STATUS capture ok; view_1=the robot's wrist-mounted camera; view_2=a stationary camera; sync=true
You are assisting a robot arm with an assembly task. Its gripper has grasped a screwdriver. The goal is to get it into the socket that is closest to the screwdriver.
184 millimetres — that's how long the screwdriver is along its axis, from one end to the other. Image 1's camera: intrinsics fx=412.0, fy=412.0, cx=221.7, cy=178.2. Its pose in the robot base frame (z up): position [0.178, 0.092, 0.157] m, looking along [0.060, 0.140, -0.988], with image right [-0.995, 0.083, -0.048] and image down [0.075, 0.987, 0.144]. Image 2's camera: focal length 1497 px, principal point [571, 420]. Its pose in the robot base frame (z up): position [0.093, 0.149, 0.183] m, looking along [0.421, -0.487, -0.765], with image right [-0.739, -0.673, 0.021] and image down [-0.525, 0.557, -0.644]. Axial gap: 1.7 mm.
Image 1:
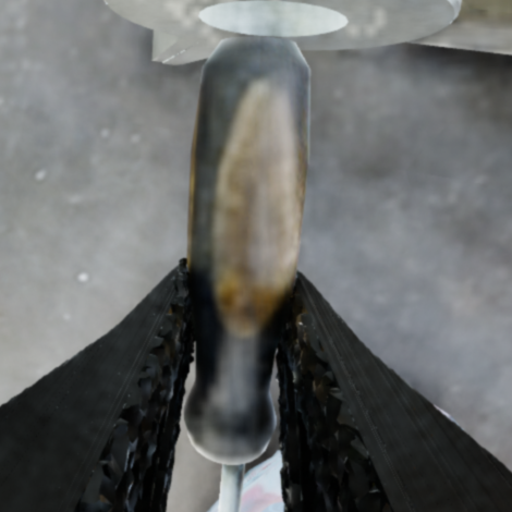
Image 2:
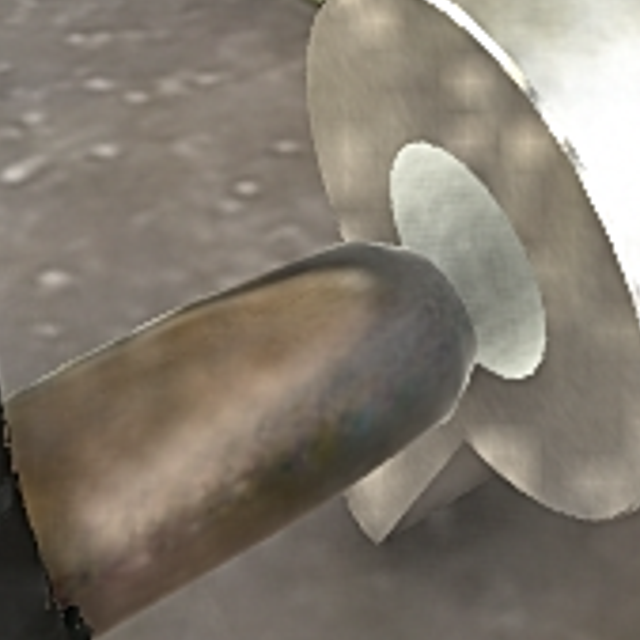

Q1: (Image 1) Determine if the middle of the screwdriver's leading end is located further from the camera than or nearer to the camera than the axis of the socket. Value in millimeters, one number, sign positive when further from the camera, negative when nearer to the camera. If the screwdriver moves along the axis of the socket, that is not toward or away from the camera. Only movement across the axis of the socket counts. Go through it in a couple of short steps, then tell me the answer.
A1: Image 1: leading end at [259, 37], socket at [271, 21]
Image 2: leading end at [443, 307], socket at [465, 265]
Let g be the gap along the axis, d the offset away from image 1's camera, and s the offset to the right in image 1
s ≈ -2.1 mm
In image 1 it looks 3.1 mm out along the axis: 0.98 g + 0.22 d = 3.1
In image 2 it looks 2.7 mm across the axis (down is positive): 0.68 d + 0.74 s = 2.7
Solving: g = 1.8 mm, d = 6.3 mm
Answer: 6.3
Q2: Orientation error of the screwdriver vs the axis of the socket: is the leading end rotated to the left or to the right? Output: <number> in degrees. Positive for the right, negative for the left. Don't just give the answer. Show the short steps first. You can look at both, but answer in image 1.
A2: Leading end at [259, 37]
50 mm back along its center line: [239, 280]
If it were straight, that would be at [238, 280]
The difference has a component of 1.1 px to the right
At about 4.69 px/mm, that's 1.1 / 4.69 = 0.2 mm
Its tail end leans asin(0.2 / 50) = 0° that way
Answer: 0
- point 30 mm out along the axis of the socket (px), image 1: [257, 186]
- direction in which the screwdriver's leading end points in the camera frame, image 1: [0.07, -0.99, -0.15]
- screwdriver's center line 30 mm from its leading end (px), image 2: [184, 448]
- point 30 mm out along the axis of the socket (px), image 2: [197, 405]
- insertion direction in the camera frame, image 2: [0.78, -0.47, 0.41]
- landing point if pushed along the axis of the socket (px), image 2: [457, 300]
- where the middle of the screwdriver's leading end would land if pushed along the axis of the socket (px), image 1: [259, 28]
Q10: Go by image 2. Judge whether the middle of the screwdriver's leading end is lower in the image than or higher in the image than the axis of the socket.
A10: lower
